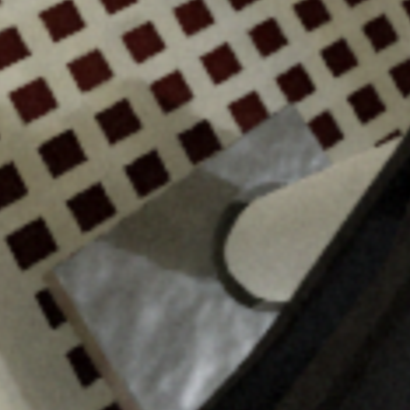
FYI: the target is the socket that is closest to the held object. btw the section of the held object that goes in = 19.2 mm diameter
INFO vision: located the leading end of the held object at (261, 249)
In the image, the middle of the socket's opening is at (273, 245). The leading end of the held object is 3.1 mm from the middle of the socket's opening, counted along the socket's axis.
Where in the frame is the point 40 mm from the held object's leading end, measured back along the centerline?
(318, 237)
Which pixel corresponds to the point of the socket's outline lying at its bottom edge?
(269, 313)
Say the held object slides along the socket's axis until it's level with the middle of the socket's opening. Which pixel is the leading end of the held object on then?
(258, 250)
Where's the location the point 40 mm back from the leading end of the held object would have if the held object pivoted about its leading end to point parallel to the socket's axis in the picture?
(317, 235)
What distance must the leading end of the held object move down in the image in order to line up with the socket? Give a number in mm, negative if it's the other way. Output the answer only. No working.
-1
